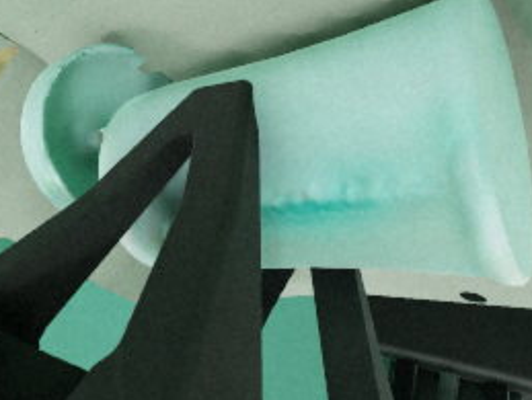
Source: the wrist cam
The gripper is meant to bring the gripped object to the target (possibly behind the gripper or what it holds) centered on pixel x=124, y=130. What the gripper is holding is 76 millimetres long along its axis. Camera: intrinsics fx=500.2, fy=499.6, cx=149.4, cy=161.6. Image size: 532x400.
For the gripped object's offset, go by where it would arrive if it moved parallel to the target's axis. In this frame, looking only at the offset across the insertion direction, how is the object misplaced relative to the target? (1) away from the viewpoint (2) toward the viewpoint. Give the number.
1
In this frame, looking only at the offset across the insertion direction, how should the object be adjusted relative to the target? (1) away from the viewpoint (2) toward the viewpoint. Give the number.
2
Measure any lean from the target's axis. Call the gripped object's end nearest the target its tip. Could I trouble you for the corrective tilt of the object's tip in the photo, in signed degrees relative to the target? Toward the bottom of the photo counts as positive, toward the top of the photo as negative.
+2°
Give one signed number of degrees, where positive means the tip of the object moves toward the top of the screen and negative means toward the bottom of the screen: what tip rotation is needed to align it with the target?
-2
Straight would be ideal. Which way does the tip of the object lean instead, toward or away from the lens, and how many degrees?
Toward the lens, 11°
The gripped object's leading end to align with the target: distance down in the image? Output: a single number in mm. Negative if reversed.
-15.8
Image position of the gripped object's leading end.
(164, 179)
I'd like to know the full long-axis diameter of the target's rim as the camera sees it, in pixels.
172 px
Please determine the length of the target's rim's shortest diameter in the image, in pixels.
141 px
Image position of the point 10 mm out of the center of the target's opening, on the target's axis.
(144, 123)
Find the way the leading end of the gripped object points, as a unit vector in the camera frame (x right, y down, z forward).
[-0.73, 0.13, 0.67]
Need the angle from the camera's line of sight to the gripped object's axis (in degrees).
49 degrees
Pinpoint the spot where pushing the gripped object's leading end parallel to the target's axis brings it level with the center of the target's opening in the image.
(143, 183)
